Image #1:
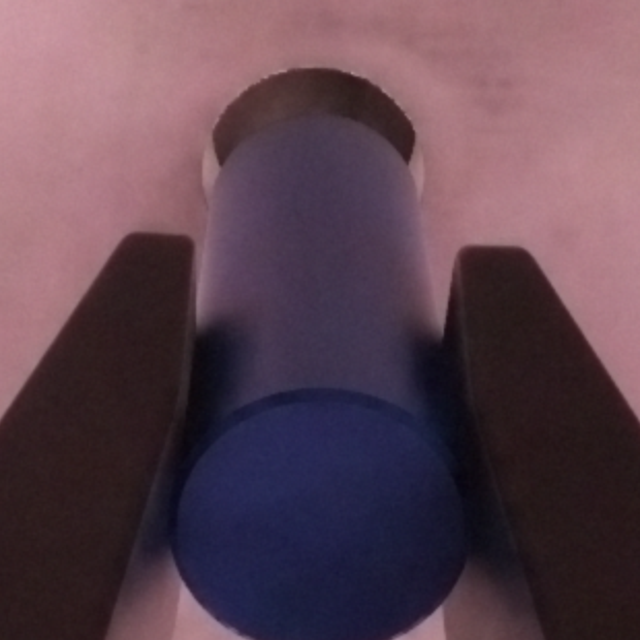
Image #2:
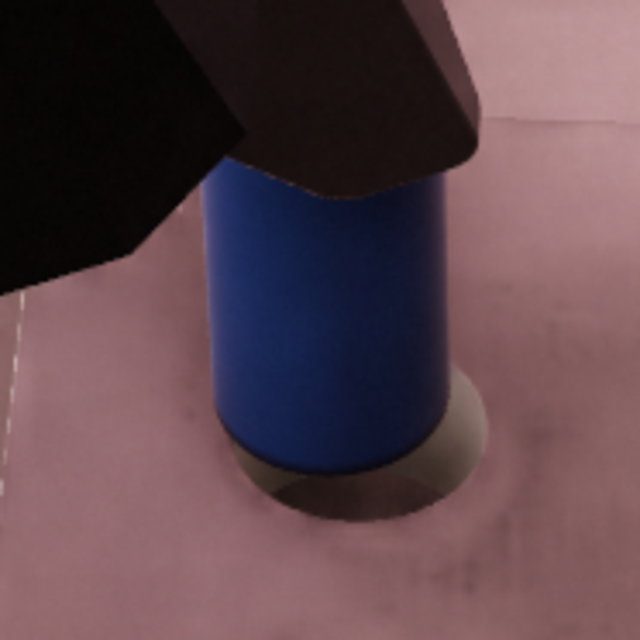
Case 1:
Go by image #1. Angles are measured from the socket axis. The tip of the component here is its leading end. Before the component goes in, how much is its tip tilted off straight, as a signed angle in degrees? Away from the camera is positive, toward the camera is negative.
-2°
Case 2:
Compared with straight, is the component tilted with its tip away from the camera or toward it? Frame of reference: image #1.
It's tilted with its tip toward the camera.
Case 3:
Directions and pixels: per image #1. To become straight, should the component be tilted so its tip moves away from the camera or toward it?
It should be tilted so its tip moves away from the camera.
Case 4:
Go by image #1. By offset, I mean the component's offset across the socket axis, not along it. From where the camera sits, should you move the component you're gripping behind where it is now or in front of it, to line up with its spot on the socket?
In front
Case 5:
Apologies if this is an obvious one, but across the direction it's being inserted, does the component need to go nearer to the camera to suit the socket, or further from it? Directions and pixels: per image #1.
nearer
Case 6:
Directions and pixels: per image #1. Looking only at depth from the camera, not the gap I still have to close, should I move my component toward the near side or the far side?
Toward the near side.
